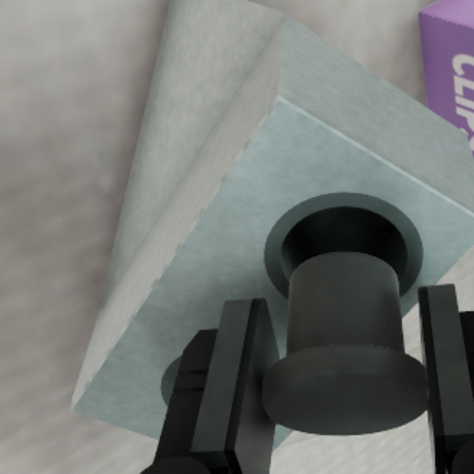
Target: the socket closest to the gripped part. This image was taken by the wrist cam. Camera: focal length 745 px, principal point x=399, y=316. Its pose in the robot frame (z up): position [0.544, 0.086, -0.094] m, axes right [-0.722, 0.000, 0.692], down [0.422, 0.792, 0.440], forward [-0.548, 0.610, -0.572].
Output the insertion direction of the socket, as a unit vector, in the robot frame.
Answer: [-0.63, -0.10, -0.77]
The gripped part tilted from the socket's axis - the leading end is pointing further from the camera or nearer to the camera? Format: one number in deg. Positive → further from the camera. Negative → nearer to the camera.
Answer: -18.1
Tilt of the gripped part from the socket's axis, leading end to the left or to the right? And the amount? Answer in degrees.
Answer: Right, 0.9 degrees
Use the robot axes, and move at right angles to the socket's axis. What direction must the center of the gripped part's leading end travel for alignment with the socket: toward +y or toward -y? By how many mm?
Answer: +y, 0.2 mm
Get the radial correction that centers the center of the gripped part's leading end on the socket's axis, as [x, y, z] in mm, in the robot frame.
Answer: [-0.2, 0.2, 0.2]
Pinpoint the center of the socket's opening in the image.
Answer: x=344, y=259
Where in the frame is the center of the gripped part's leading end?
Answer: x=343, y=278
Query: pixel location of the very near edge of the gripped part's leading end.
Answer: x=342, y=248
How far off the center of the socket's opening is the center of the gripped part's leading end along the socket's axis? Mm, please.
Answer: 6.3 mm
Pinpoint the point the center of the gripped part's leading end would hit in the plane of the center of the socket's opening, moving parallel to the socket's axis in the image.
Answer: x=343, y=258
